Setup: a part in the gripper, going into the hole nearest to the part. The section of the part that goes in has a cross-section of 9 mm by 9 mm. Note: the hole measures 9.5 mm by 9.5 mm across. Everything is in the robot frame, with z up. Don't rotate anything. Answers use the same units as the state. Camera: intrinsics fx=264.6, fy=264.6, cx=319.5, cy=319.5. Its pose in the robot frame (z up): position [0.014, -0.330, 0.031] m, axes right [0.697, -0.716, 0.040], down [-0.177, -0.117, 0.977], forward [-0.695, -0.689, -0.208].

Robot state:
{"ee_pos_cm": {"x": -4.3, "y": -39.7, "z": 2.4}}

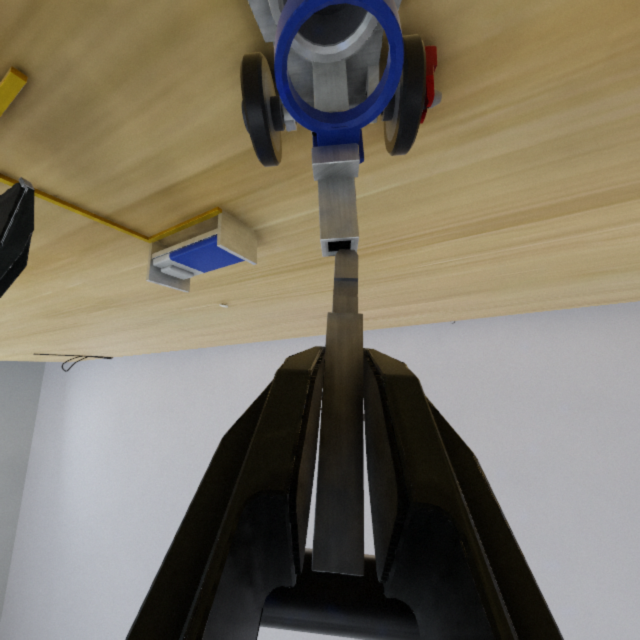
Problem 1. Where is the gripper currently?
{"x": -4.3, "y": -39.7, "z": 2.4}
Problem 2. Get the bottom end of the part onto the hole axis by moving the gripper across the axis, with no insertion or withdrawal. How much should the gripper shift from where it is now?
{"x": -0.2, "y": 0.2, "z": 0.0}
